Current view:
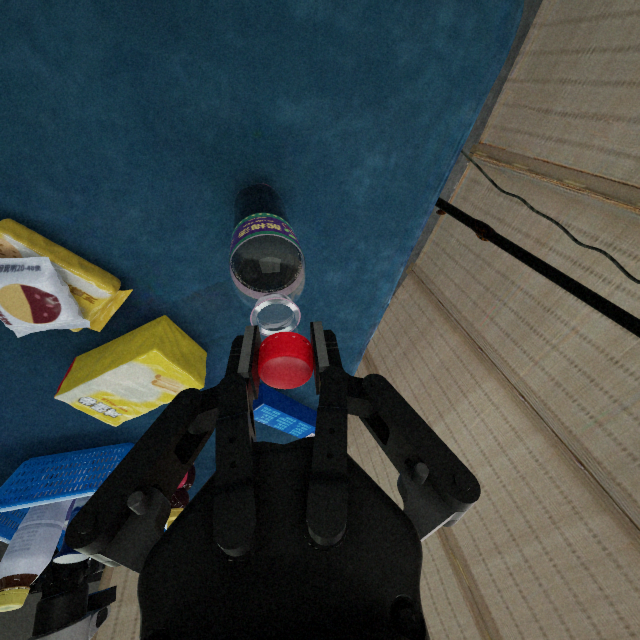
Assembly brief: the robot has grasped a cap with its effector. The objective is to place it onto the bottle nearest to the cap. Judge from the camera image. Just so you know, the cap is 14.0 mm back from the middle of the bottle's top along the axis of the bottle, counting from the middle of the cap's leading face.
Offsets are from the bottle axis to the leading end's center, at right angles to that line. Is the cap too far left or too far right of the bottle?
right
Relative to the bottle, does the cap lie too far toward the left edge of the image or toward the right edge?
It lies too far toward the right edge.
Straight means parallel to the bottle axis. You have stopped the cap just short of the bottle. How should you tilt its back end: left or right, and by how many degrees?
Right, 8°
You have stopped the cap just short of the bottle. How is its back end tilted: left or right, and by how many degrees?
Left, 8°
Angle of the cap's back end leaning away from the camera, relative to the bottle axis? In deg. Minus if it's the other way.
-1
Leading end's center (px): [286, 351]
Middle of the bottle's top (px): [278, 335]
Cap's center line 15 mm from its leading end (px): [285, 370]
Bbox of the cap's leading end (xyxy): [259, 331, 312, 368]
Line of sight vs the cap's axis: 45°
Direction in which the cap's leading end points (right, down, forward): [-0.08, -0.63, 0.77]
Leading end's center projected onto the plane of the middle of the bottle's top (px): [283, 334]
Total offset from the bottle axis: 3.0 mm
